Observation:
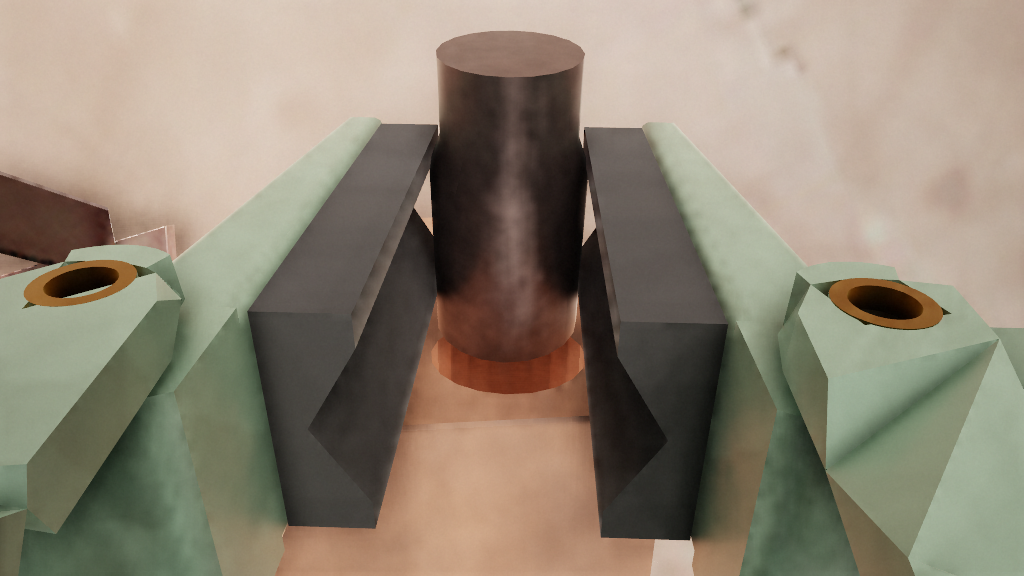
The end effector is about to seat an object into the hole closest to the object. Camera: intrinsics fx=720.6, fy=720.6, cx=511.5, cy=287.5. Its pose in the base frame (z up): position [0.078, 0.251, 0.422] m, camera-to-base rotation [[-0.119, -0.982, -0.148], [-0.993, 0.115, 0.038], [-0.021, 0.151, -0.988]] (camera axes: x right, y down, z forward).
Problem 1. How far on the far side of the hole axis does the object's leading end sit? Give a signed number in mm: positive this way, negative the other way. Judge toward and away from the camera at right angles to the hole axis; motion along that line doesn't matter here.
5.7
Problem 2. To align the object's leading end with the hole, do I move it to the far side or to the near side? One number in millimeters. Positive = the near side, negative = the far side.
5.7
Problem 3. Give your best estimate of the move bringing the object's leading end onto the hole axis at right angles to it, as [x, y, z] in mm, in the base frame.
[-1.5, -0.3, 5.5]
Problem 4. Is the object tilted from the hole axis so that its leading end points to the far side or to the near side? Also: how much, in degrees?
far side, 12°
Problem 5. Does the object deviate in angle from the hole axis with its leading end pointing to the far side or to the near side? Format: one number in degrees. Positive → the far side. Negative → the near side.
12
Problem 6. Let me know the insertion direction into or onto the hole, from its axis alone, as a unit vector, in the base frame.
[-0.96, 0.14, -0.25]
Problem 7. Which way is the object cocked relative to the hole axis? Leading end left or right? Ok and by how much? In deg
0°
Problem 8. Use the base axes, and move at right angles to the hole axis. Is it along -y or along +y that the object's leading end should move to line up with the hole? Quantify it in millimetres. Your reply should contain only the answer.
-y, 0.3 mm
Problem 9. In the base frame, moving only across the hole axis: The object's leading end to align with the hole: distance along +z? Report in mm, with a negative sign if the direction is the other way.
5.5
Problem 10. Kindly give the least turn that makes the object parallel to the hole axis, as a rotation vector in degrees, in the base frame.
[2, 12, 0]
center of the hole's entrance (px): (508, 353)
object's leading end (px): (506, 316)
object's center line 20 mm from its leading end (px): (508, 193)
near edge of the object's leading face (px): (505, 362)
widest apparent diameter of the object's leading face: 139 px
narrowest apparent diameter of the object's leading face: 85 px
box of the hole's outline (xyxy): [431, 320, 585, 394]
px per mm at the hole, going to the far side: 3.4
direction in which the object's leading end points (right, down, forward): [-0.02, 0.82, 0.58]
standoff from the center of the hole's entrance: 3.0 mm
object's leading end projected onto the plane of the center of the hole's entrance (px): (506, 335)
